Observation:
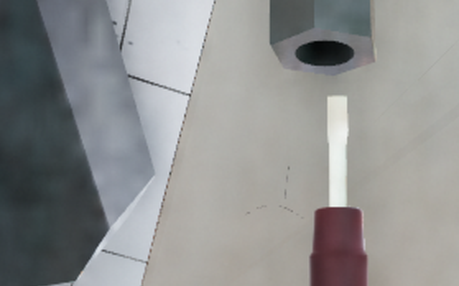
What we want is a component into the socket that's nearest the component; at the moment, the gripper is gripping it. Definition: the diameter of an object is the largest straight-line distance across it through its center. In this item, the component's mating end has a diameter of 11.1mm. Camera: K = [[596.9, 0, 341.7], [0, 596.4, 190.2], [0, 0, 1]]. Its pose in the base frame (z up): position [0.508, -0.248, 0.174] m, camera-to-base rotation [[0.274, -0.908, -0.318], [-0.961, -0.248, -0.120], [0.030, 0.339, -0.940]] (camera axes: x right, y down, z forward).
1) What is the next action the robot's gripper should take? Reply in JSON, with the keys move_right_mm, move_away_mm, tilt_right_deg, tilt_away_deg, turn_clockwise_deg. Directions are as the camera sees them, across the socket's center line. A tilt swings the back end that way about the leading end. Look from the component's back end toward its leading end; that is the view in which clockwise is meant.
{"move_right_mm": -2.3, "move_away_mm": 3.2, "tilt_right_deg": 0, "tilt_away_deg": -5, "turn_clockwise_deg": 0}
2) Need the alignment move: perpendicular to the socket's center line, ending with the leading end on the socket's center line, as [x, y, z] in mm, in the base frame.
[-2.3, 1.7, -2.7]
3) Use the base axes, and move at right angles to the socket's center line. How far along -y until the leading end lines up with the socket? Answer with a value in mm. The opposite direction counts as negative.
-2
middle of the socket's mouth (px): (324, 54)
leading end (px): (337, 96)
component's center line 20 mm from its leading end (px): (338, 198)
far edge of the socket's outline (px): (325, 66)
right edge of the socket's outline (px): (354, 53)
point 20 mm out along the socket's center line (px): (326, 148)
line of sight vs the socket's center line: 64.9 deg
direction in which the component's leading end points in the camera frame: [-0.01, -0.99, 0.13]
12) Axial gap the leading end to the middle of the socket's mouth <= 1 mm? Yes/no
no
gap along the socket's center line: 11 mm
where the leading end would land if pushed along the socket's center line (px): (336, 46)
